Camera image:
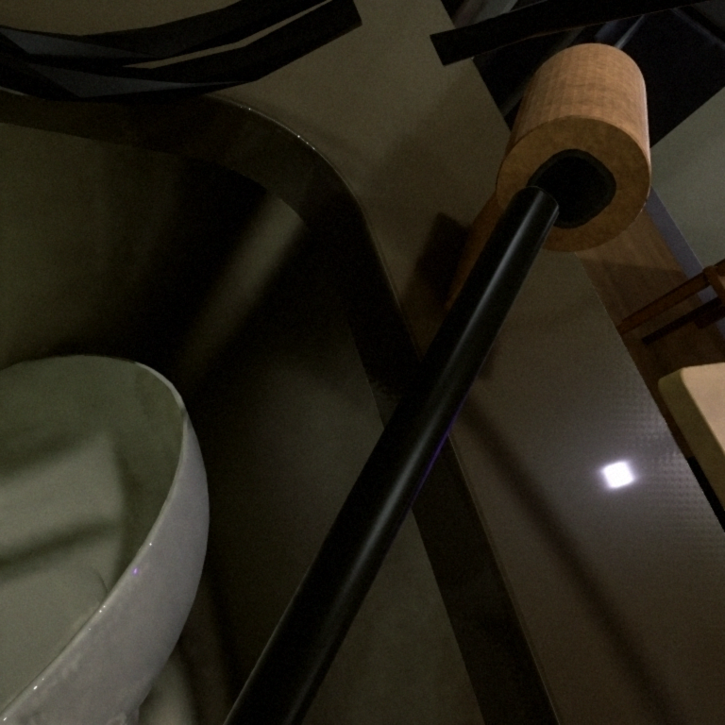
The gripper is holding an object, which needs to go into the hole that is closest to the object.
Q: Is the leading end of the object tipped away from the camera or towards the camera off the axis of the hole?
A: Towards

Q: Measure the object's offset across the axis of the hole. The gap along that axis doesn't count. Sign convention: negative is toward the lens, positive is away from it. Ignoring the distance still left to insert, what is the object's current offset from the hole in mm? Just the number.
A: -7

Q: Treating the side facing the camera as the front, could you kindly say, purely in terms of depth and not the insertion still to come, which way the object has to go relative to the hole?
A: Toward the back

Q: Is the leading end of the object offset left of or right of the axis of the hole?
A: Left

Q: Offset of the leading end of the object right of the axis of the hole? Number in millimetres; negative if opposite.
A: -5

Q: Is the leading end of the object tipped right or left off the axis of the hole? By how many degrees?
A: Right, 13°

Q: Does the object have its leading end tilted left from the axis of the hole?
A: No
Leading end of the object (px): [536, 201]
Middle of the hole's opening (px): [569, 190]
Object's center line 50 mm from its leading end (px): [401, 458]
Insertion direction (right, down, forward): [0.31, -0.68, 0.66]
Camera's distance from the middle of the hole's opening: 12.1 cm
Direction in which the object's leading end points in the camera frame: [0.48, -0.81, 0.34]
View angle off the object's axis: 48°
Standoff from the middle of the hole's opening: 18 mm
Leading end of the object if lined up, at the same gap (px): [562, 240]
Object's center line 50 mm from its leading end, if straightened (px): [488, 427]
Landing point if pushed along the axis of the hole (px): [547, 154]
